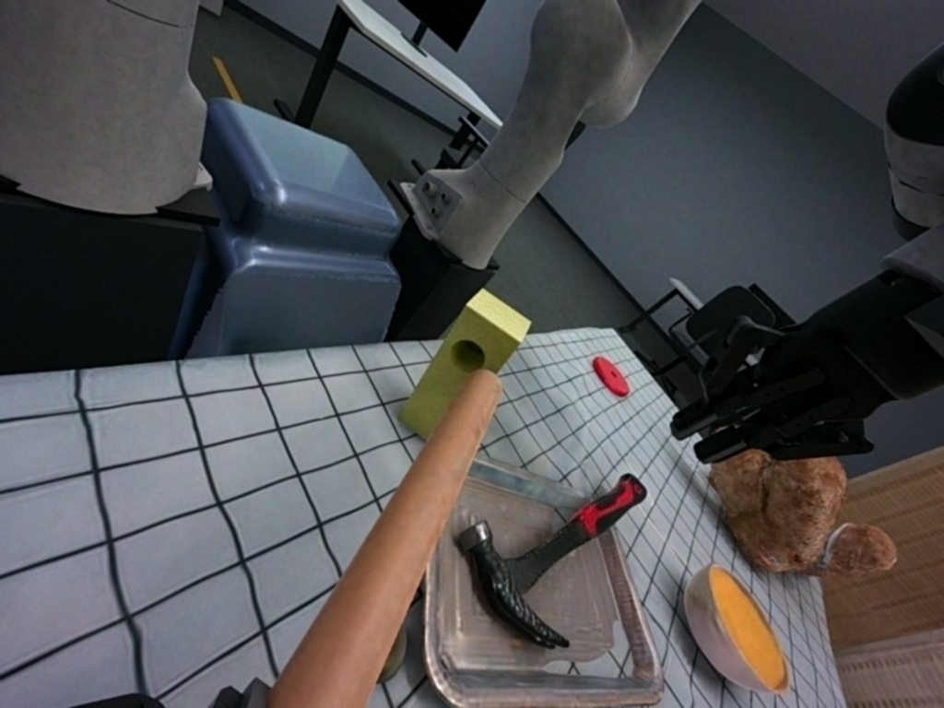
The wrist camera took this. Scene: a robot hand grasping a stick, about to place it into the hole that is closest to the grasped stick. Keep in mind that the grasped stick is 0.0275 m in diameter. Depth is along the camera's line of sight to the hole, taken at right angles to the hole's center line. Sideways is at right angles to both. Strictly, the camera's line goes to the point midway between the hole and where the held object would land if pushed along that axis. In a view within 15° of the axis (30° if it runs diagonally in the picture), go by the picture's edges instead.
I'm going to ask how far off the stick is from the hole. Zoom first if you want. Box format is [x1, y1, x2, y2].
[430, 260, 630, 460]
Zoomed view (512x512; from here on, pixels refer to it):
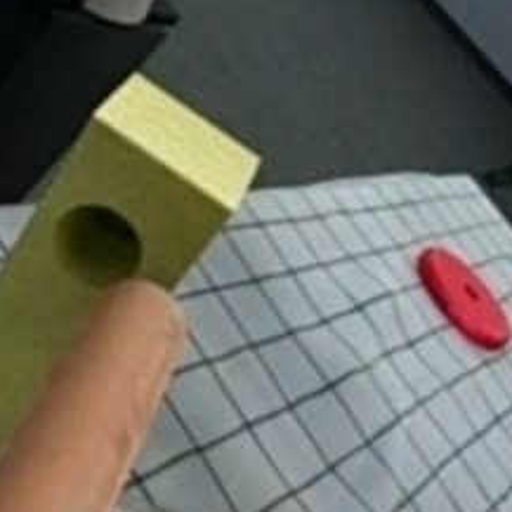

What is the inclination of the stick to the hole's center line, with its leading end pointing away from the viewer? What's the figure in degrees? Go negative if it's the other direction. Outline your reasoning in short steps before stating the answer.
If it were straight, the stick would be seen about 35° from end-on
It's seen about 36° from end-on
Its rear end leans 36 - 35 = 1° away from the viewer, so its leading end points toward the viewer
Answer: -1

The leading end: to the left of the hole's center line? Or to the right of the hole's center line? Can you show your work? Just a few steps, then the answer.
Leading end at (140, 320), hole at (96, 247)
Gap along the axis ≈ 27.3 mm
Pushed straight in, it lands at (165, 275)
Its miss has a component of 73.0 px to the right
Scale that way ≈ 3.28 px/mm
Offset = 73.0 / 3.28 = 22.3 mm
Answer: Right
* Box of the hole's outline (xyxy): [52, 204, 141, 289]
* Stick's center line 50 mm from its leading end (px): (81, 431)
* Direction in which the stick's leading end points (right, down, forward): [0.30, -0.45, 0.84]
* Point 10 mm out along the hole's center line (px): (85, 262)
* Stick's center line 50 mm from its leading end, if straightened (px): (80, 428)
